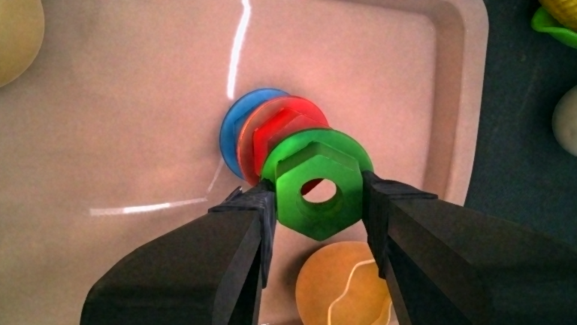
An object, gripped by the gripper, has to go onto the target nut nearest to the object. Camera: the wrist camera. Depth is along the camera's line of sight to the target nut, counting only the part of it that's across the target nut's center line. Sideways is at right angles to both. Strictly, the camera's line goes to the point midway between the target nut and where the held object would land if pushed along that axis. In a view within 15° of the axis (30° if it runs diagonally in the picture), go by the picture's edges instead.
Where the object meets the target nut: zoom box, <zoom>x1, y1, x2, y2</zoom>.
<zoom>230, 80, 420, 270</zoom>
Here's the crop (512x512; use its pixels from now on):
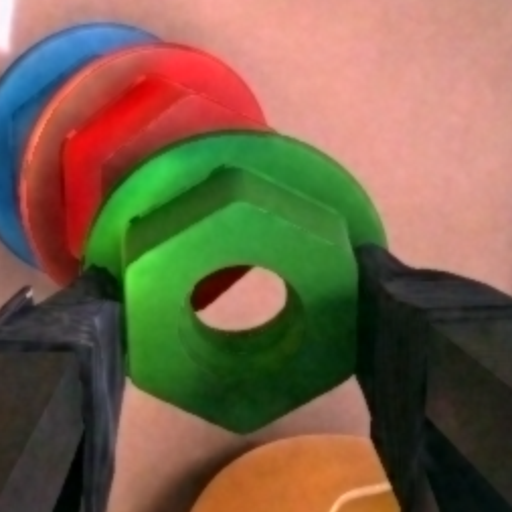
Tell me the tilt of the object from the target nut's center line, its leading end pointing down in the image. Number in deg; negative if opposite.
-18
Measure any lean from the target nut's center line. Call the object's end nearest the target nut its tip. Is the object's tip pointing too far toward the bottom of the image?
No
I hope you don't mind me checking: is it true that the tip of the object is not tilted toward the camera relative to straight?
Yes
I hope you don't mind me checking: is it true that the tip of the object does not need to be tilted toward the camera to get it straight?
No
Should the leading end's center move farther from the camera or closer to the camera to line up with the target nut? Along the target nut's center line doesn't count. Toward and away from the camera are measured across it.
closer
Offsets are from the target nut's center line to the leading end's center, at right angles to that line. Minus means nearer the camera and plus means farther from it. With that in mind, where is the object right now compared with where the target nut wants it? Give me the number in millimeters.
+3.3 mm
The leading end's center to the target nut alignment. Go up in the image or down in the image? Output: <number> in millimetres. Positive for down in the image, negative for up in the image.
-4.3
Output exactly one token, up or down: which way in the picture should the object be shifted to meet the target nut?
up
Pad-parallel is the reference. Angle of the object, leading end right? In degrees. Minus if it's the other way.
0
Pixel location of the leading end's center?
(234, 272)
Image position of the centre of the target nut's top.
(196, 207)
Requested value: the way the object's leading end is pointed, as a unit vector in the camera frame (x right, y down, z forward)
[-0.01, -0.37, 0.93]
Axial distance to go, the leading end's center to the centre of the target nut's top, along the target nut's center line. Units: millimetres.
8.4 mm
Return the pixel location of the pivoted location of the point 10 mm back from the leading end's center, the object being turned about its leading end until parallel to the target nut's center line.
(280, 300)
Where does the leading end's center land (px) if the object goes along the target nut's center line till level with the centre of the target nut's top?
(198, 250)
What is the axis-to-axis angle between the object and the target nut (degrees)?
26°
